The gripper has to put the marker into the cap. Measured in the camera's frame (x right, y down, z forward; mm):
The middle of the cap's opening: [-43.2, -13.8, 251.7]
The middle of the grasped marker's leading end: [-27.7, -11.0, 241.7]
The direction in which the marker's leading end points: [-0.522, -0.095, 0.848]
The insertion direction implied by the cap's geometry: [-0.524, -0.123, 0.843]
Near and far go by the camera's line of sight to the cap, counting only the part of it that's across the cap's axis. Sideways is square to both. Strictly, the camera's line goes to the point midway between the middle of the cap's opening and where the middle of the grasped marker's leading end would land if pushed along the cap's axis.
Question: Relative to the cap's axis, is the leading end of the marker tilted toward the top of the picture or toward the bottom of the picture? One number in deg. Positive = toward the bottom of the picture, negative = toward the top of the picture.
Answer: 2

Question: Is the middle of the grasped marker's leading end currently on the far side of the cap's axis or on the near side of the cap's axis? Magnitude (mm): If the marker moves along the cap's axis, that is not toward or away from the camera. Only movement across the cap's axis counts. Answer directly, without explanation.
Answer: 7.9 mm to the far side

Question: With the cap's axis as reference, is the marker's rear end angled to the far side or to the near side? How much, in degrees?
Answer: 0 deg
